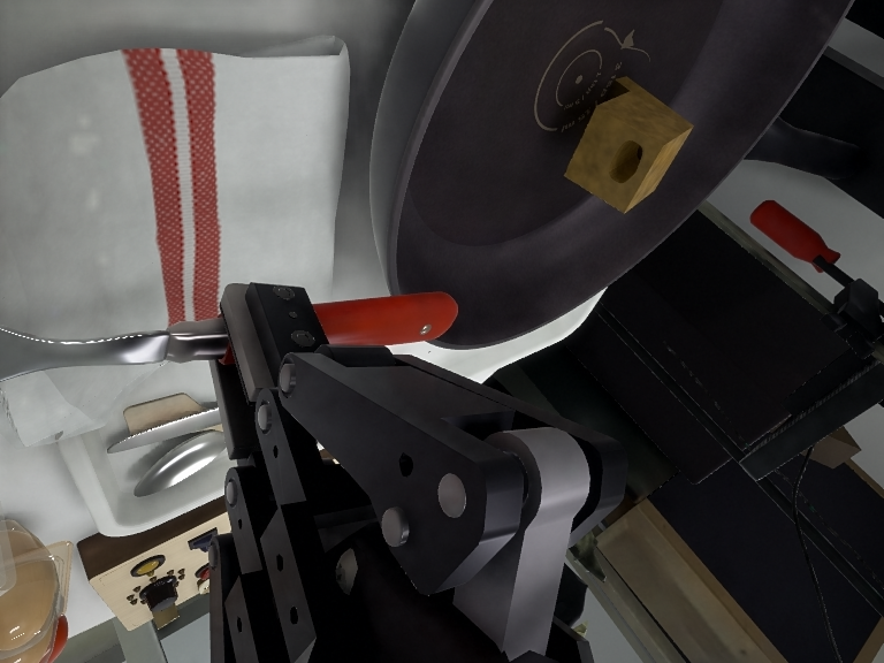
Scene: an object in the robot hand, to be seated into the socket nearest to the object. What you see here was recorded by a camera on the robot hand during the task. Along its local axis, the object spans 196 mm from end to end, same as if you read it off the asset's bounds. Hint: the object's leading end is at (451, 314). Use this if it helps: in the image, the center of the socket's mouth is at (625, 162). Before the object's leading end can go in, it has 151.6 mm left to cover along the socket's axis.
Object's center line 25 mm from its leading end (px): (401, 320)
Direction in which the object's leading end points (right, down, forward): [0.69, -0.10, 0.72]
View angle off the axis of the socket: 26°
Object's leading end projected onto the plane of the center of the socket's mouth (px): (619, 194)
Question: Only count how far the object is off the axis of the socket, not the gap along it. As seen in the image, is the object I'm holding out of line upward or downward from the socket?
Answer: downward
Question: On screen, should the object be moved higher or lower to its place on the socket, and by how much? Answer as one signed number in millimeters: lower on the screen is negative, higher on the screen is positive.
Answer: +17.7 mm
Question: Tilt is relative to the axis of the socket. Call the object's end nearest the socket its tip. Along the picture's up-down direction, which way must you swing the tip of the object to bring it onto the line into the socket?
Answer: Upward
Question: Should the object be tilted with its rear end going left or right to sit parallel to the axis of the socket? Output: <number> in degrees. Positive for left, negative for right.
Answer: -8
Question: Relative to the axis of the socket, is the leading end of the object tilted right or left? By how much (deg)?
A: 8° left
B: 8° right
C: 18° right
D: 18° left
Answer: B
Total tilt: 21°
